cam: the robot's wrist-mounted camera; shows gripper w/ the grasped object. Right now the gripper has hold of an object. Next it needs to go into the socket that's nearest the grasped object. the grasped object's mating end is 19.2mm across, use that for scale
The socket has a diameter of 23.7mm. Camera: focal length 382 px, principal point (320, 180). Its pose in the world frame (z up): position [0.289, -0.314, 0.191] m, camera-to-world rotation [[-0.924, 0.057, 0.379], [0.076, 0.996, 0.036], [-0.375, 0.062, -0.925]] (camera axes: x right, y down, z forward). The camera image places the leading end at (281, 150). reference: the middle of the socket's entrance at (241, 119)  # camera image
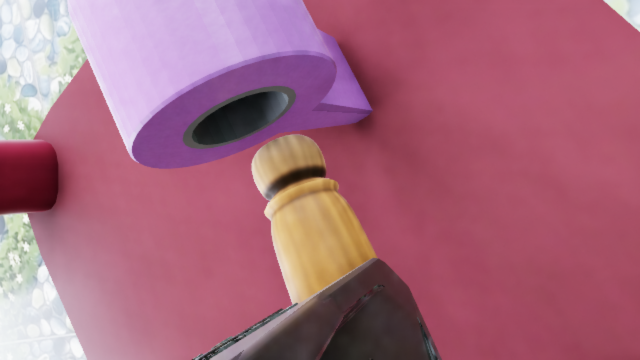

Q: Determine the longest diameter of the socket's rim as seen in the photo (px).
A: 104 px
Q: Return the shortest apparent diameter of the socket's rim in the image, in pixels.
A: 36 px
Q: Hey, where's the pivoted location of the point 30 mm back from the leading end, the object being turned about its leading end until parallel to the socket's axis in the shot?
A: (333, 257)
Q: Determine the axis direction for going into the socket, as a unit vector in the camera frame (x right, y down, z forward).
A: [-0.44, -0.89, 0.12]
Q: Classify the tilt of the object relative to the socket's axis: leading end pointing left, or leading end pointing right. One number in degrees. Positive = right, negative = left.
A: 4
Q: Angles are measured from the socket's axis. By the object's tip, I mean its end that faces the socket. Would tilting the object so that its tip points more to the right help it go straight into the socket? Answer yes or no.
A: no
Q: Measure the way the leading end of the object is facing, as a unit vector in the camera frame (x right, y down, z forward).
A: [-0.38, -0.85, 0.36]
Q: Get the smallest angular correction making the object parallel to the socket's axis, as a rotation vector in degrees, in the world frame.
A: [-13, -6, -3]
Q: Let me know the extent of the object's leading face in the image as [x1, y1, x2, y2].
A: [249, 131, 312, 168]
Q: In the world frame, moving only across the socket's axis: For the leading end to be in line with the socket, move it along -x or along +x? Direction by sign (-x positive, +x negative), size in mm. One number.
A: -0.2
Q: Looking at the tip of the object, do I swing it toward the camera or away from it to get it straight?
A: Toward
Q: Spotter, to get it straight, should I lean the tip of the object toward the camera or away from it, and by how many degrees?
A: Toward the camera, 14°
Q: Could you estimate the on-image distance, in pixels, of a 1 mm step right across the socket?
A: 4.3
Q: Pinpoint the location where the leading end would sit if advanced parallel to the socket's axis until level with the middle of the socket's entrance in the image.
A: (268, 123)
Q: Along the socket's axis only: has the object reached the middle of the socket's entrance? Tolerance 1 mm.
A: no
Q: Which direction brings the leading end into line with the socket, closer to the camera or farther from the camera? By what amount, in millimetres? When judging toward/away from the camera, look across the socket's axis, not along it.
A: closer, 10.5 mm
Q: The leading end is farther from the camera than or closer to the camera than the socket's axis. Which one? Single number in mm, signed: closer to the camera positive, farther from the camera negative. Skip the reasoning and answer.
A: -10.5
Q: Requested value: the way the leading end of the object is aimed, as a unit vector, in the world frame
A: [0.44, -0.87, -0.25]
